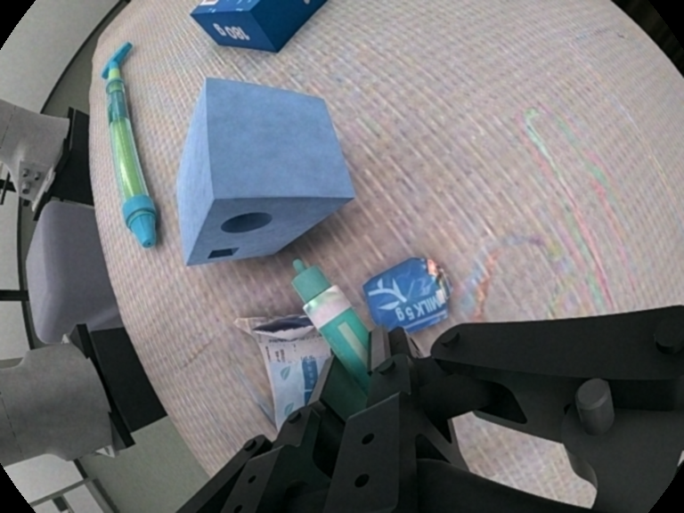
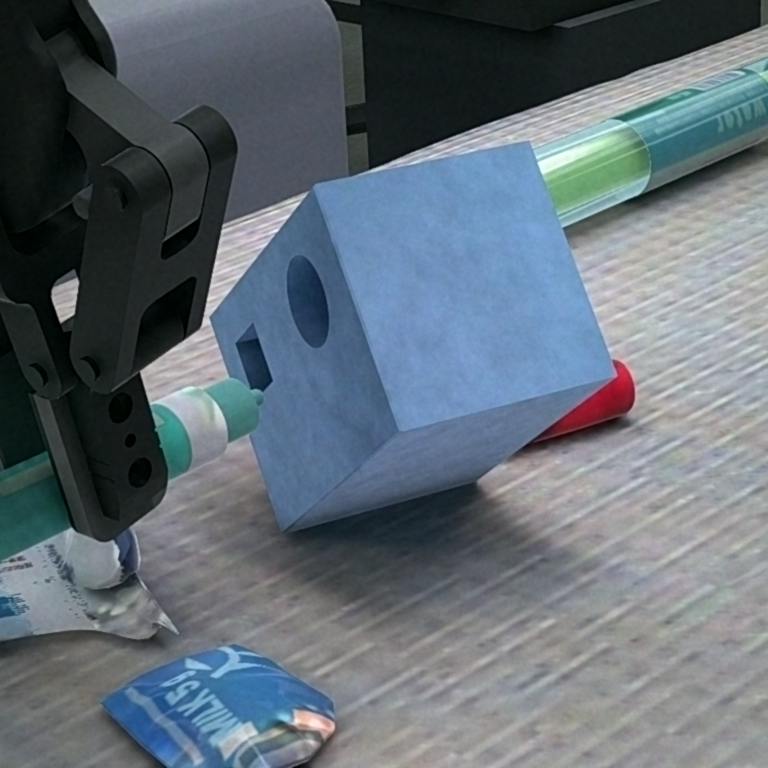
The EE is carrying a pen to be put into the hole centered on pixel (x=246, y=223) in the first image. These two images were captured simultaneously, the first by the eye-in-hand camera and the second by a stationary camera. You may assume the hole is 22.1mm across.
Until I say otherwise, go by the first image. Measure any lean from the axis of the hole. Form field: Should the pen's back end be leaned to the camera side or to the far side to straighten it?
The back end should be leaned 8.4° to the far side.

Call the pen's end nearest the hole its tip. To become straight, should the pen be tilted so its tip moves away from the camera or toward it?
It should be tilted so its tip moves toward the camera.

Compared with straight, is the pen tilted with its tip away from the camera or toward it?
It's tilted with its tip away from the camera.

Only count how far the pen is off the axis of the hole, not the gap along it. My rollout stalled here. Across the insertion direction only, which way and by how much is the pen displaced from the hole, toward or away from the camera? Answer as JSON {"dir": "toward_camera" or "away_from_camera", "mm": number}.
{"dir": "away_from_camera", "mm": 9.0}

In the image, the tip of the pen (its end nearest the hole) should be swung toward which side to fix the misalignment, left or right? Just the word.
right

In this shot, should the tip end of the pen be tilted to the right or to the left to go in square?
It should be tilted to the right.

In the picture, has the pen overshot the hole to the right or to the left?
It has overshot to the right.

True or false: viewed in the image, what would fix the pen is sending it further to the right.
False

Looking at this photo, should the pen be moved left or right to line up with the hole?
It should be moved left.
